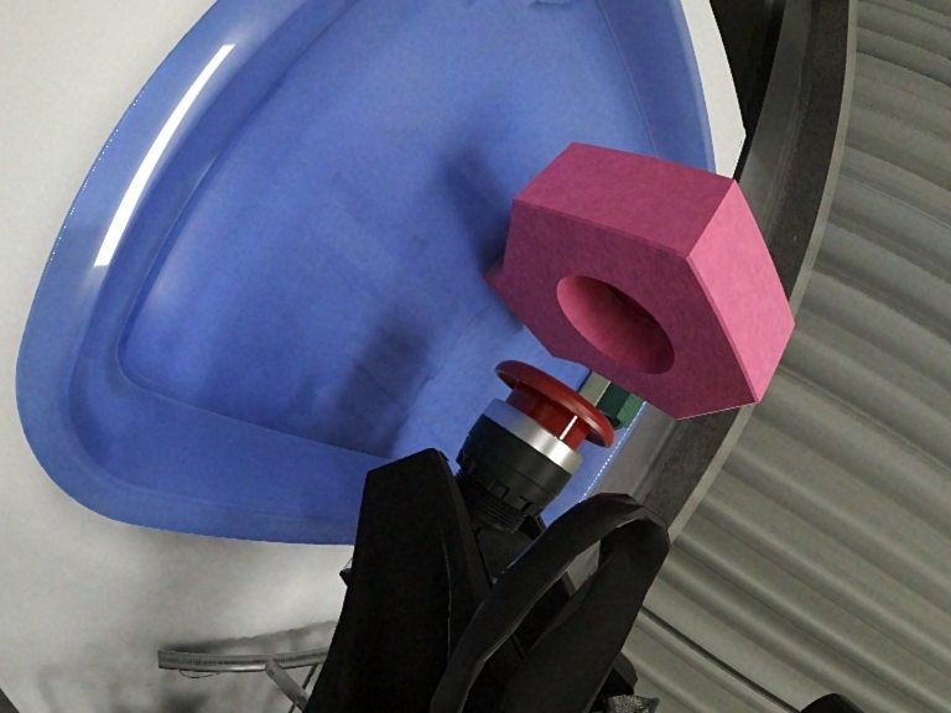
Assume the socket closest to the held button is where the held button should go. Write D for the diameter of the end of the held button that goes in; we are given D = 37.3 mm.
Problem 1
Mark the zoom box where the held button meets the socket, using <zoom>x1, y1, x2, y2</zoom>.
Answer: <zoom>400, 140, 770, 510</zoom>
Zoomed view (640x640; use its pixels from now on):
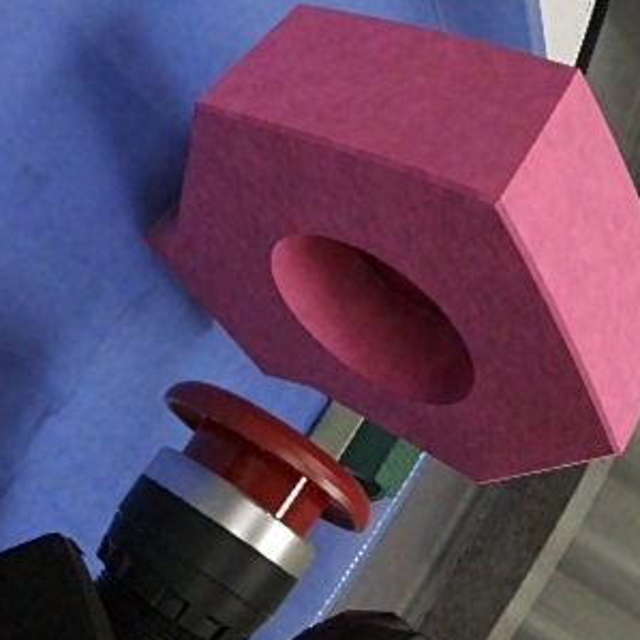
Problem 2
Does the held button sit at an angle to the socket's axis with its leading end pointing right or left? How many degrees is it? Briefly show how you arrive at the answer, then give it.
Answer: Leading end at (284, 433)
30 mm back along its center line: (171, 595)
If it were straight, that would be at (159, 586)
The difference has a component of 15.0 px right
At about 6.63 px/mm, that's 15.0 / 6.63 = 2.3 mm
Its tail end leans asin(2.3 / 30) = 4° that way, so its leading end points left
=> left, 4 deg
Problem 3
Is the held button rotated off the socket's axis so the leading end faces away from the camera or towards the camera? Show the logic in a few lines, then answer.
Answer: If it were straight, the held button would be seen about 76° from end-on
It's seen about 80° from end-on
Its tail end leans 80 - 76 = 4° away from the camera, so its leading end points towards the camera
=> towards
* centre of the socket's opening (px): (368, 325)
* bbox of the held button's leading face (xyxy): [201, 373, 369, 490]
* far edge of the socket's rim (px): (341, 361)
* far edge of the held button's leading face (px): (274, 445)
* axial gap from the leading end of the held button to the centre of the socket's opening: 23.3 mm
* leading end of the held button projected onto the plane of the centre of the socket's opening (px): (367, 324)
